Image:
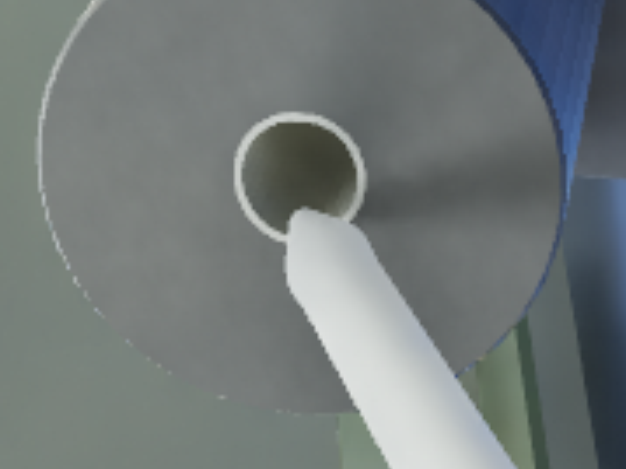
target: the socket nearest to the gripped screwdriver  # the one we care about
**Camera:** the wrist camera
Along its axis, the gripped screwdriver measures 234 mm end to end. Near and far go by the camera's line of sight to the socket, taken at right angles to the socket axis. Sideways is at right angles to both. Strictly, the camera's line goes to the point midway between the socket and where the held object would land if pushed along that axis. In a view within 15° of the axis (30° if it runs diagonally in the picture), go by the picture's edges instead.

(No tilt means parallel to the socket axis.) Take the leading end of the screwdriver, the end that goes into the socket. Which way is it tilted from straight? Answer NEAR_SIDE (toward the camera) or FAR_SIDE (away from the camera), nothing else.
FAR_SIDE
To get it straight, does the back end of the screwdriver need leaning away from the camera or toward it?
Away from the camera
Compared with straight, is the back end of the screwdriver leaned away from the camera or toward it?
Toward the camera
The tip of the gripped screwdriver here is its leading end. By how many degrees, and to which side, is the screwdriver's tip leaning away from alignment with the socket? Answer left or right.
13 degrees, left
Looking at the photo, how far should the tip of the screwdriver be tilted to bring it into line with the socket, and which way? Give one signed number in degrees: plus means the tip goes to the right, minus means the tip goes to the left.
13°
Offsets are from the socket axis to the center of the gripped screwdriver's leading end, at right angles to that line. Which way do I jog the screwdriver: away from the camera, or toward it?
toward
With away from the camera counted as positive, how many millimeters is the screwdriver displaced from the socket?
1.7 mm
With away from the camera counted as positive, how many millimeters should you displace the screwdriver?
-1.7 mm
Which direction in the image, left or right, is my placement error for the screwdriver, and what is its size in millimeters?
Right, 1.4 mm
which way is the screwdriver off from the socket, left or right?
right
